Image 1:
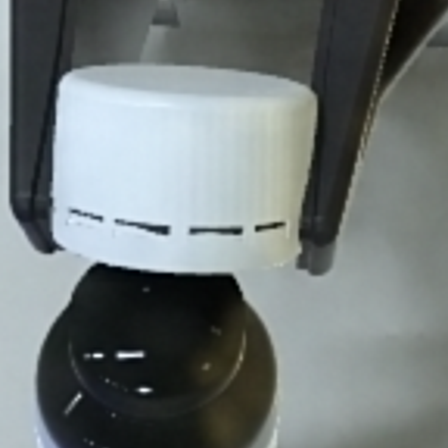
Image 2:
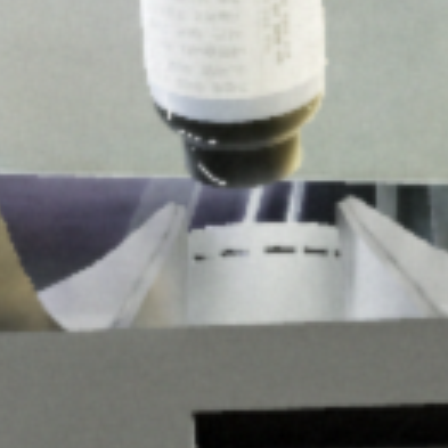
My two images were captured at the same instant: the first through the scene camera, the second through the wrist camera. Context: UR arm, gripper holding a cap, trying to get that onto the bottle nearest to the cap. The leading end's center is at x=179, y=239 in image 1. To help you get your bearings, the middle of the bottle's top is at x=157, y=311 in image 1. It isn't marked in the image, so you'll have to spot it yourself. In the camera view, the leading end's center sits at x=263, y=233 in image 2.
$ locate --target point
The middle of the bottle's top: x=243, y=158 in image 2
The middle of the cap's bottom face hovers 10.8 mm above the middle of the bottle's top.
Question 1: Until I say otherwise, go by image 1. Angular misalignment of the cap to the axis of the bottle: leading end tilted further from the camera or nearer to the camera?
nearer
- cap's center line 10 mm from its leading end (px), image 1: x=186, y=121
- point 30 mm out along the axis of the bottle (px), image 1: x=153, y=68
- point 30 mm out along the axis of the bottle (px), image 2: x=258, y=368
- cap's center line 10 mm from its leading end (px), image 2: x=267, y=316
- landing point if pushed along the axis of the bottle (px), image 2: x=257, y=157
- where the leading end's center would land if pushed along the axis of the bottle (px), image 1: x=179, y=315

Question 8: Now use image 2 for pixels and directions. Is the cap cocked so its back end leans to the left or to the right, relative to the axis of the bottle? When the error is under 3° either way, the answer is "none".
none

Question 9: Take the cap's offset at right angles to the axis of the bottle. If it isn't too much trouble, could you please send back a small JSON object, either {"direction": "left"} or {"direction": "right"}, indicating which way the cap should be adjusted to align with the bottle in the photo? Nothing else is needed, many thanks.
{"direction": "left"}

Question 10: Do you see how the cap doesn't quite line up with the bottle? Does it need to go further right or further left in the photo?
It needs to go further left.
